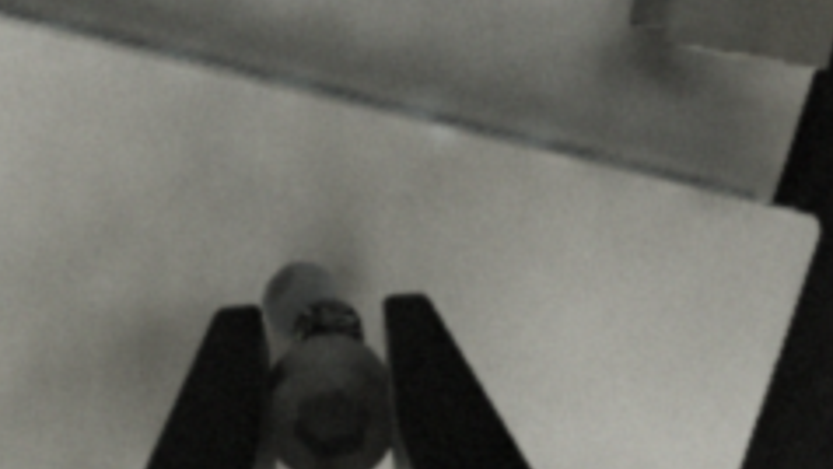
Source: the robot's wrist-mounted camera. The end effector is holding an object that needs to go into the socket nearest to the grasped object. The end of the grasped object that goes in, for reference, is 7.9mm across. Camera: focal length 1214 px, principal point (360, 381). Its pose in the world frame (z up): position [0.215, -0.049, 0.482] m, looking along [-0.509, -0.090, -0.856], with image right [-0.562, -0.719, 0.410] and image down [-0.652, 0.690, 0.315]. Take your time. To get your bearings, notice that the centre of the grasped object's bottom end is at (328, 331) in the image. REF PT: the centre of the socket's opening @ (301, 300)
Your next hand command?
Swing the object's rear end 22 degrees to the right, pivoting on its leading end. Move the object 1.9 mm to the left and 2.9 mm toward the top of the picture. Then slide it straight in.
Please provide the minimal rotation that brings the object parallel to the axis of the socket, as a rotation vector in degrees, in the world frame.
[17, -14, 0]
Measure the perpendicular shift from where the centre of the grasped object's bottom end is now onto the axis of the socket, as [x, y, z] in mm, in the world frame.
[3.5, -0.3, 0.0]
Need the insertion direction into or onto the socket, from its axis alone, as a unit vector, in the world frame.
[0.00, 0.00, -1.00]
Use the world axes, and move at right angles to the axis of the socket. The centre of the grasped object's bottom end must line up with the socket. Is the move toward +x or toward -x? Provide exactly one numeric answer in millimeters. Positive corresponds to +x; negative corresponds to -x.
3.5
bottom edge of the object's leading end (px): (328, 364)
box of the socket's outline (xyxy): [264, 261, 337, 338]
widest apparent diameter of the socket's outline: 79 px
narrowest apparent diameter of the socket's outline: 70 px
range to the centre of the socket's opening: 13.9 cm
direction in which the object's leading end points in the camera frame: [-0.03, -0.34, 0.94]
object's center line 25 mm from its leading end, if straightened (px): (429, 404)
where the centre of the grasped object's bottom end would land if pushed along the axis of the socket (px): (316, 322)
